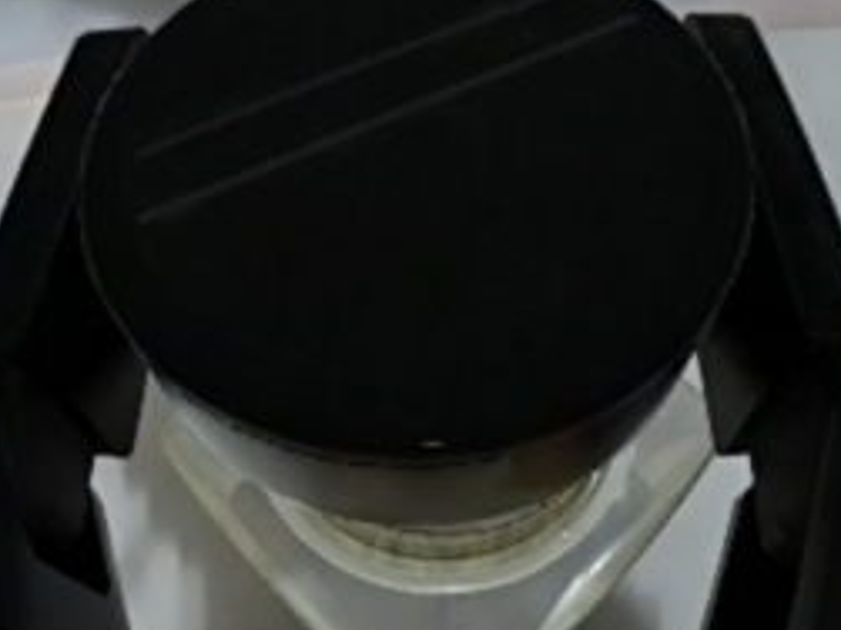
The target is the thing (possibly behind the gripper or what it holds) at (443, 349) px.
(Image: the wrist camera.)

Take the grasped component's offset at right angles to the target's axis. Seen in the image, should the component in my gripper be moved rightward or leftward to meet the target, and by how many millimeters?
Rightward, 2.3 mm
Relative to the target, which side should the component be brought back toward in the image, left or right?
Right
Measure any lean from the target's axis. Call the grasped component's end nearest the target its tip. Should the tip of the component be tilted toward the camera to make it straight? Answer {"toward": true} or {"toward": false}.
{"toward": false}
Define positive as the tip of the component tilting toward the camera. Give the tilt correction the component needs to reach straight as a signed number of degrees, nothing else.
-3
